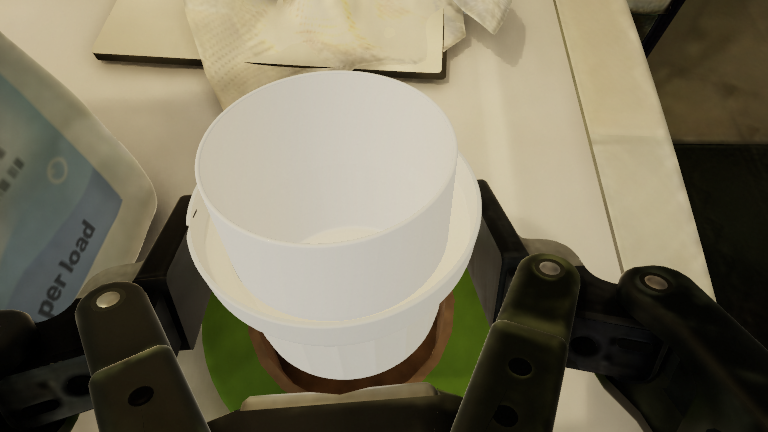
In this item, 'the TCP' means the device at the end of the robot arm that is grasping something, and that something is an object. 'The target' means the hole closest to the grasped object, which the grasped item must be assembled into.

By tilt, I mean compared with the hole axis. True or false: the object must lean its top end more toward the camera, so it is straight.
True

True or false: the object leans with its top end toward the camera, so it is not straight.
False

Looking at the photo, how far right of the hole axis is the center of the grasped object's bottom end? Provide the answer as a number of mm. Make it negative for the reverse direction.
-0.2

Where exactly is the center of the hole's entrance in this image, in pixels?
(351, 300)

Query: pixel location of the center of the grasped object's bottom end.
(349, 295)

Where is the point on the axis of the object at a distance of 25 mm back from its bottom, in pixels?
(343, 250)

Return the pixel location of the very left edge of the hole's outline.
(256, 320)

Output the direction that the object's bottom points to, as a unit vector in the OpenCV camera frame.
[0.02, 0.65, 0.76]

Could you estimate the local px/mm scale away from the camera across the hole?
2.8

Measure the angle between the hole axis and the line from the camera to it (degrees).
17.9°

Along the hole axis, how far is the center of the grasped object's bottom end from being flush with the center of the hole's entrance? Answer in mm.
6.0 mm

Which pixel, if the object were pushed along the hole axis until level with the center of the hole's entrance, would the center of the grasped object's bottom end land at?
(350, 300)
